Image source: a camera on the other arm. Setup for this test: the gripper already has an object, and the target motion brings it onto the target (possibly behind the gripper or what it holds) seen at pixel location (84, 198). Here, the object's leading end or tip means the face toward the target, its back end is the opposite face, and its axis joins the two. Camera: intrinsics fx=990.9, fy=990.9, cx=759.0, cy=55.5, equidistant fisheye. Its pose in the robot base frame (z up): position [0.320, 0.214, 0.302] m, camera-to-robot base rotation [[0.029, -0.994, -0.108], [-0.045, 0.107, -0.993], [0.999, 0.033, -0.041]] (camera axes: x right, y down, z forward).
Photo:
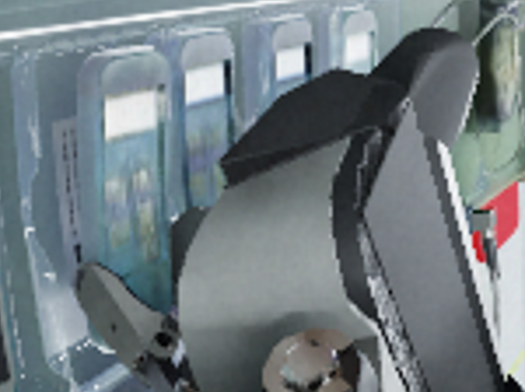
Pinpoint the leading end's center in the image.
(114, 197)
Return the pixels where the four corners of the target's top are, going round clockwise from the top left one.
(51, 121), (101, 108), (116, 267), (70, 290)
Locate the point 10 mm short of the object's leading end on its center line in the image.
(132, 201)
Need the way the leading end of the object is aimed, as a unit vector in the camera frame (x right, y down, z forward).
[-0.99, -0.11, 0.04]
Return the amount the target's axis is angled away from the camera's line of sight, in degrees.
49°
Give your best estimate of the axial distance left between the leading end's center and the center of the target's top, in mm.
14 mm
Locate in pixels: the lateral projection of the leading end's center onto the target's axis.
(107, 201)
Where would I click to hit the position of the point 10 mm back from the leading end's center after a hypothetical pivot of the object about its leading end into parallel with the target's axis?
(132, 200)
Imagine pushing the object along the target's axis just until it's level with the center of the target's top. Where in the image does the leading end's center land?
(91, 194)
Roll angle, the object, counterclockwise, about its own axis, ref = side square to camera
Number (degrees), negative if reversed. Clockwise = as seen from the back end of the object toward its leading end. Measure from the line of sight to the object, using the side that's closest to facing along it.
20
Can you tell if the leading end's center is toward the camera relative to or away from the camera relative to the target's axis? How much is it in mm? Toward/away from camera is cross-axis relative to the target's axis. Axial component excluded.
Hard to tell from this view: somewhere between 2 mm toward and 9 mm away. I'd look again from closer, or from another side.
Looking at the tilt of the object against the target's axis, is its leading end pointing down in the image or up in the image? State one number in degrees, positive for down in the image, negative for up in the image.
-4
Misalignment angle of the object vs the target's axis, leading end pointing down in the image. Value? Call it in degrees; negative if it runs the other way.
-4
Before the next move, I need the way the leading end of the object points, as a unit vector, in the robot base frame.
[0.08, -0.01, -1.00]
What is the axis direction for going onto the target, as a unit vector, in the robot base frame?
[0.00, 0.00, -1.00]
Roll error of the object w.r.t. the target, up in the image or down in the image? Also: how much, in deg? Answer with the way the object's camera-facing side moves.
Up, 1°
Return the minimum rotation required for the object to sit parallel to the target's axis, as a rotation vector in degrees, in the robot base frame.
[1, 4, 0]
